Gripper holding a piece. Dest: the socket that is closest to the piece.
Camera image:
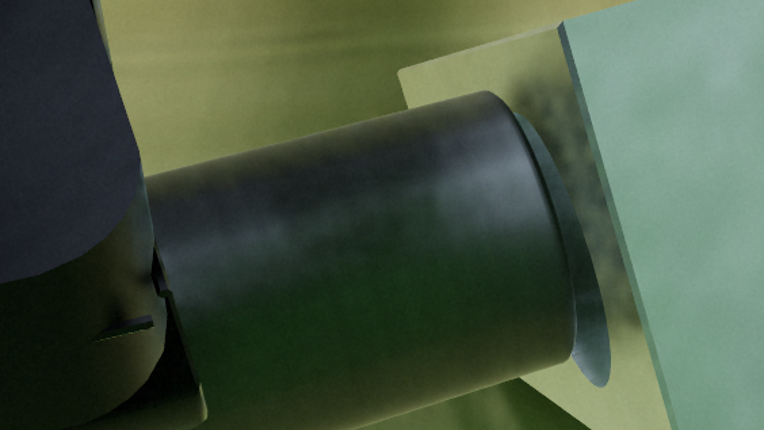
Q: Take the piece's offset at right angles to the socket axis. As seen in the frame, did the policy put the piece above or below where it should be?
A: Above
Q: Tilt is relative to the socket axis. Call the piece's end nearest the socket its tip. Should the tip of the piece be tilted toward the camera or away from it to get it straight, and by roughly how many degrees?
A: Toward the camera, 1.9°
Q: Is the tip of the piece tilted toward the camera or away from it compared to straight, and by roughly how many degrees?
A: Away from the camera, 1.9°
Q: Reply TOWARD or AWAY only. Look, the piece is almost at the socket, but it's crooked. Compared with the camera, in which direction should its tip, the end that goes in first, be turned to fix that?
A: TOWARD
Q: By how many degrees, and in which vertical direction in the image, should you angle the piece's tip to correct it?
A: 1.5° up
